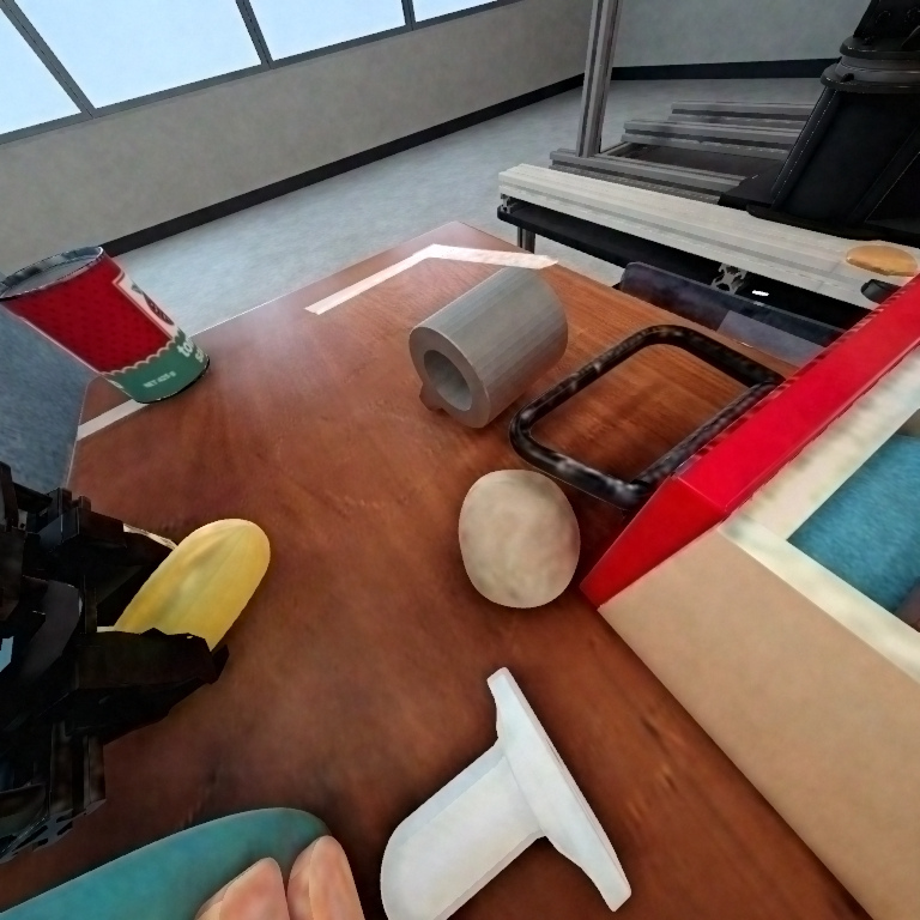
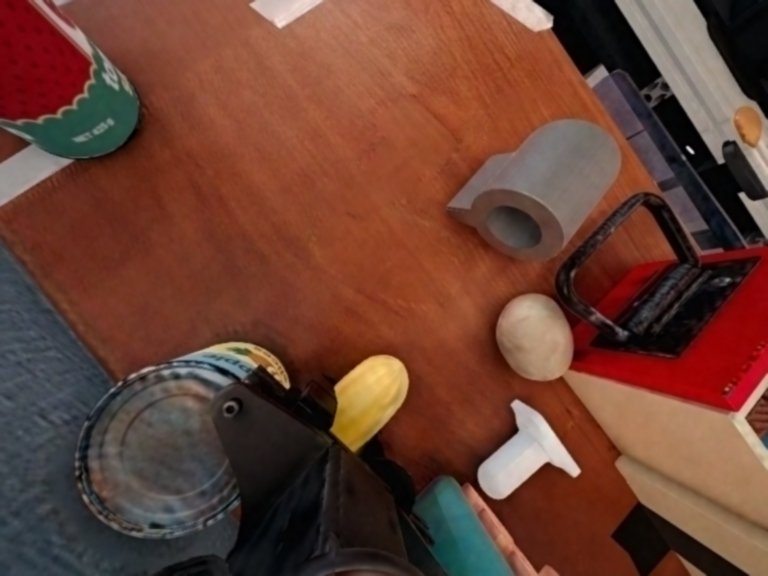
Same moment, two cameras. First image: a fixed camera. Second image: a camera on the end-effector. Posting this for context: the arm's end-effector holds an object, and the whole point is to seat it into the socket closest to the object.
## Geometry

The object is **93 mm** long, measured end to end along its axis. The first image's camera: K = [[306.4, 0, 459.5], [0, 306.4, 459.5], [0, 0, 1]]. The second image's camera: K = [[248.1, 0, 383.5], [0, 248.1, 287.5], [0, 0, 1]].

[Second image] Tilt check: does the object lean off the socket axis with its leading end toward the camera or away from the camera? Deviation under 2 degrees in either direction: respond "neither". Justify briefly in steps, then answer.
If it were straight, the object would be seen about 91° from end-on
It's seen about 112° from end-on
Its tail end leans 112 - 91 = 21° away from the camera, so its leading end points toward the camera
=> toward
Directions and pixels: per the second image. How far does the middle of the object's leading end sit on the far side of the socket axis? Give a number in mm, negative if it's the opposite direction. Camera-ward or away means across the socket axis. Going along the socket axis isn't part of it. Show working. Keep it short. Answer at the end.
The second image: leading end at (401, 364), socket at (511, 228)
The first image: leading end at (249, 525), socket at (447, 382)
Let g be the gap along the axis, d the offset away from the second image's camera, and s the offset to the right in the second image
s ≈ 0.1 mm
In the second image it looks 76.8 mm out along the axis: 0.81 g + 0.59 d = 76.8
In the first image it looks -2.5 mm across the axis (down is positive): 0.89 d + 0.46 s = -2.5
Solving: g = 96.9 mm, d = -2.9 mm
=> -2.9
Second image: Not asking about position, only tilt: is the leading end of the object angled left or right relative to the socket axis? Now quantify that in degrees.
right, 7 degrees
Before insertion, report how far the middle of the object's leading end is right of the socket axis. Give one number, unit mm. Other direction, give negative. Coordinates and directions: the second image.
0.1
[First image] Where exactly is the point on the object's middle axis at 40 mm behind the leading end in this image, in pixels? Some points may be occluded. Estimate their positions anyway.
(184, 612)
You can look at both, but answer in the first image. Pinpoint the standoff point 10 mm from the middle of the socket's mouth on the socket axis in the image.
(431, 394)
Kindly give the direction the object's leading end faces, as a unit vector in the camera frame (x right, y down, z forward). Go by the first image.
[0.60, -0.80, -0.02]
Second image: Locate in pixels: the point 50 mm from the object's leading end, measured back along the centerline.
(337, 424)
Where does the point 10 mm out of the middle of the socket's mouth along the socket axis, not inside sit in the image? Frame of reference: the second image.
(501, 241)
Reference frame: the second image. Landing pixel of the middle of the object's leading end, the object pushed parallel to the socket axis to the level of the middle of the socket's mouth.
(514, 225)
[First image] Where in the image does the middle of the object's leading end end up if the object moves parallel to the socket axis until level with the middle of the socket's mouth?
(444, 376)
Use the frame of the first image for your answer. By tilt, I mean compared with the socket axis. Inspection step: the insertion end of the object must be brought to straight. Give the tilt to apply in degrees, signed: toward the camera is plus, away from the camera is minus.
-16°
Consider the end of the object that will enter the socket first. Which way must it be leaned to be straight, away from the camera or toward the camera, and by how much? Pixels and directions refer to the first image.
Away from the camera, 16°
